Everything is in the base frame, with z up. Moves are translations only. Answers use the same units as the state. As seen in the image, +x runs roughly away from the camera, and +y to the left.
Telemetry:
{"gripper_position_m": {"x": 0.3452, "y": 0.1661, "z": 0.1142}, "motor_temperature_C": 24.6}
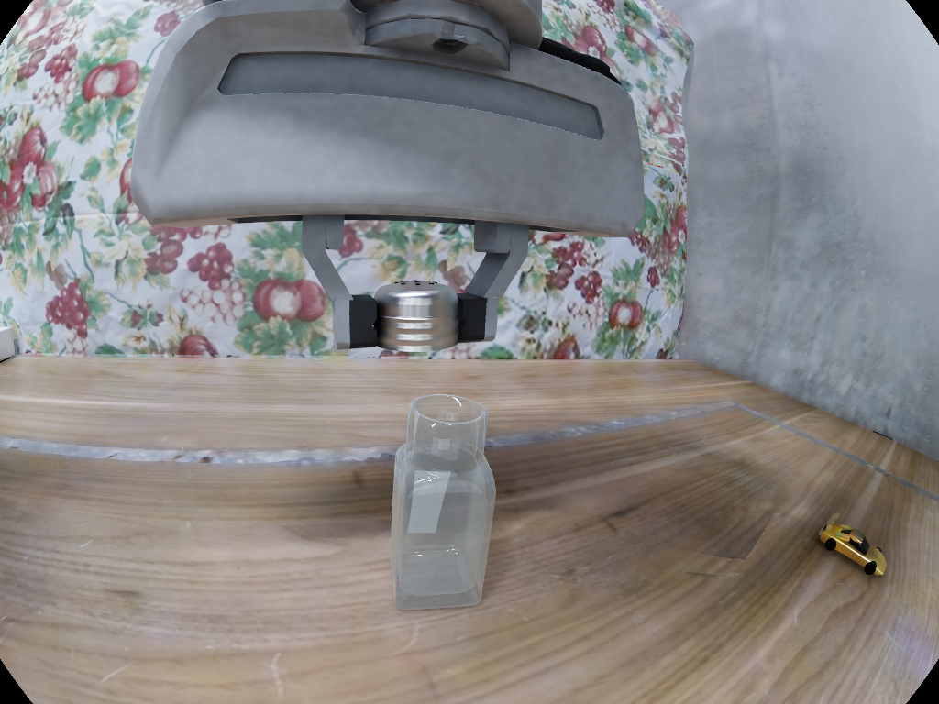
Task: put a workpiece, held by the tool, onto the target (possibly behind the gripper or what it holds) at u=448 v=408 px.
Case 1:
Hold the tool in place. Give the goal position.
{"x": 0.3452, "y": 0.1661, "z": 0.1142}

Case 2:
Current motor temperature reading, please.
24.6 C

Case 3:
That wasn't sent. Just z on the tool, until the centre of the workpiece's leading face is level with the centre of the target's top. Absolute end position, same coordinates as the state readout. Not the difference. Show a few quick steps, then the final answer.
Now at {"x": 0.3452, "y": 0.1661, "z": 0.1142}
Move by {"x": 0.0000, "y": 0.0000, "z": -0.0231}
x: 0.3452 + 0.0000 = 0.3452
y: 0.1661 + 0.0000 = 0.1661
z: 0.1142 - 0.0231 = 0.0911
Answer: {"x": 0.3452, "y": 0.1661, "z": 0.0911}
